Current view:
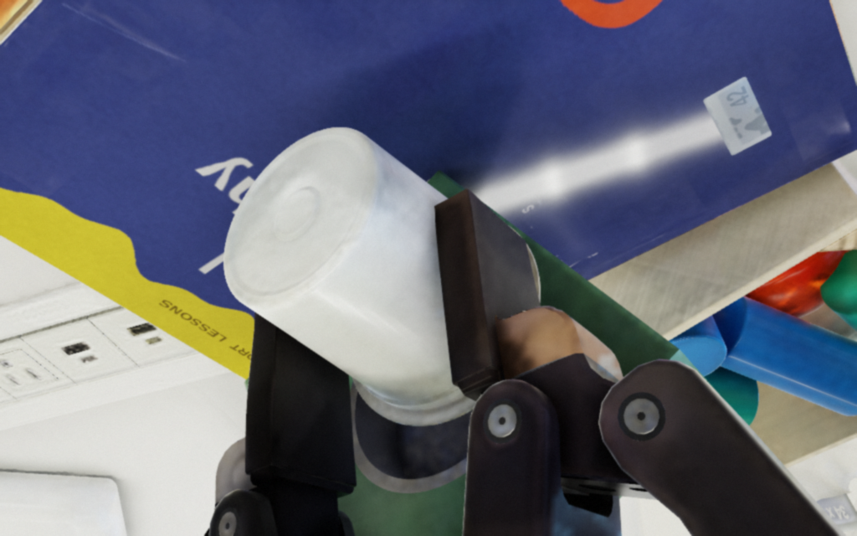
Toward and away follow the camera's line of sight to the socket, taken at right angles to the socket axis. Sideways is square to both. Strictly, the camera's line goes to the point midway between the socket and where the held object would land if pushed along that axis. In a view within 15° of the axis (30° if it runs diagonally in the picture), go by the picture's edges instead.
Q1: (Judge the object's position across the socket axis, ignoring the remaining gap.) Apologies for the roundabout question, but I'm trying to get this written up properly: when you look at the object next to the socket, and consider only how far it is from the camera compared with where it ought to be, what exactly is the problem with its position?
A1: It's too close to the camera
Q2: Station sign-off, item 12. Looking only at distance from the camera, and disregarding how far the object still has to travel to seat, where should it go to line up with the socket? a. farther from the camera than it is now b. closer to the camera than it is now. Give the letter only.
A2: a
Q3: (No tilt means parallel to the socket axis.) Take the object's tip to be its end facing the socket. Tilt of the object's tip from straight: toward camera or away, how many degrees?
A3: Away, 9.4°
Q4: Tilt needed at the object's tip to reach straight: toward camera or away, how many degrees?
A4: Toward, 9.4°
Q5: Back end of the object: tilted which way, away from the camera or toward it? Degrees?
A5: Toward the camera, 9.4°
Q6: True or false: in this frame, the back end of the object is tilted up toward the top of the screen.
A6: False
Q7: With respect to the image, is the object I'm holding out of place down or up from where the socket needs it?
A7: up
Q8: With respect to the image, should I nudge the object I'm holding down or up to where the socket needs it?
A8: down
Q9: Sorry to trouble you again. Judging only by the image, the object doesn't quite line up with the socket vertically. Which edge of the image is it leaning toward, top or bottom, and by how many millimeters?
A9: Top, 10.9 mm
